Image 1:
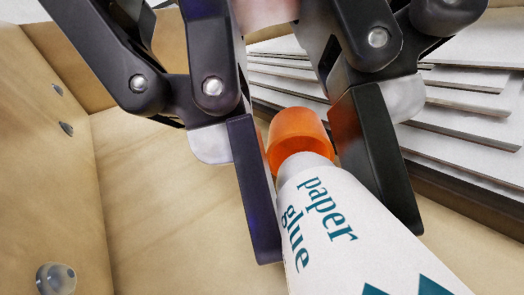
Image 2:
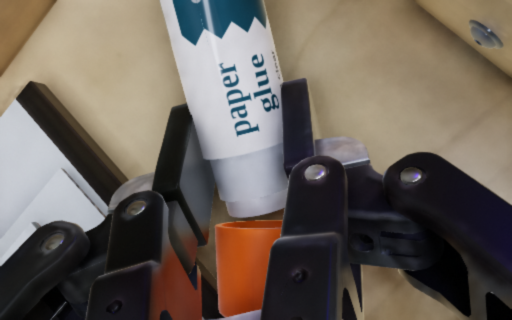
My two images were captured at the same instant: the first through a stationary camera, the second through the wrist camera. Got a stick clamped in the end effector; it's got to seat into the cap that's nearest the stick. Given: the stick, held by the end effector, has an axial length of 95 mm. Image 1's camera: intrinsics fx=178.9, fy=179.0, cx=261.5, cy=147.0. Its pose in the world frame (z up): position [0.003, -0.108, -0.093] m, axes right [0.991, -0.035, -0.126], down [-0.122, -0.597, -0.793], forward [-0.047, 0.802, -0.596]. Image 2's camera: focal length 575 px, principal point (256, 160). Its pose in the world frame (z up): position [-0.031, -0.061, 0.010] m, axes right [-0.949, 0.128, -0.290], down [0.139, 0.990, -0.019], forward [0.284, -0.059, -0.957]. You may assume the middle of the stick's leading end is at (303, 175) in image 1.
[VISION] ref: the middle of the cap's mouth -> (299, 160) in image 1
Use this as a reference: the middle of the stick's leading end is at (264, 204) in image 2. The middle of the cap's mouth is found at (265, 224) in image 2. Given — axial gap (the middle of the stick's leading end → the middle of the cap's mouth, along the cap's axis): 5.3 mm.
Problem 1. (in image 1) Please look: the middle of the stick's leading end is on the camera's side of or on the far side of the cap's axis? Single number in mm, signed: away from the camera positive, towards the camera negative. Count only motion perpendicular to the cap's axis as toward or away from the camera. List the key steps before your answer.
Image 1: leading end at (303, 175), cap at (299, 160)
Image 2: leading end at (264, 204), cap at (265, 224)
Let g be the gap along the axis, d the offset away from image 1's camera, and s the offset to the right in image 1
s ≈ 0.8 mm
In image 1 it looks 6.2 mm out along the axis: 0.67 g + 0.75 d - 0.01 s = 6.2
In image 2 it looks 5.6 mm out along the axis: 1.0 g + 0.08 d + 0.02 s = 5.6
Solving: g = 5.3 mm, d = 3.5 mm
So: 3.5

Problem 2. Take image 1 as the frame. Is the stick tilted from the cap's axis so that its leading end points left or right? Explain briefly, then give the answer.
Leading end at (303, 175)
30 mm back along its center line: (336, 240)
If it were straight, that would be at (315, 259)
The difference has a component of 23.1 px right
At about 4.17 px/mm, that's 23.1 / 4.17 = 5.5 mm
Its rear end leans asin(5.5 / 30) = 11° that way, so its leading end points left
So: left

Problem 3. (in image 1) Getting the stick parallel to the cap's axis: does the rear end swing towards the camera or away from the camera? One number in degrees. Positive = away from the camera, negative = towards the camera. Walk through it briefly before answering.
If it were straight, the stick would be seen about 47° from end-on
It's seen about 34° from end-on
Its rear end leans 47 - 34 = 13° towards the camera, so its leading end points away from the camera
So: 13

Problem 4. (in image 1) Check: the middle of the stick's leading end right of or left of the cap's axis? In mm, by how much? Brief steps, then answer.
Leading end at (303, 175), cap at (299, 160)
Gap along the axis ≈ 5.3 mm
Pushed straight in, it lands at (302, 166)
Its miss has a component of 2.0 px right
Scale that way ≈ 2.48 px/mm
Offset = 2.0 / 2.48 = 0.8 mm
So: right, 0.8 mm
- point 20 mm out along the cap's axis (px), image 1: (304, 201)
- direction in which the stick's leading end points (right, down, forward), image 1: [-0.05, -0.37, 0.93]
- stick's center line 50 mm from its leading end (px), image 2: (218, 27)
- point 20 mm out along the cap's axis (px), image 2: (263, 151)
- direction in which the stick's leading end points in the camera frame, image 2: [0.24, 0.95, 0.17]
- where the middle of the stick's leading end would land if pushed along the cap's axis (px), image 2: (264, 223)
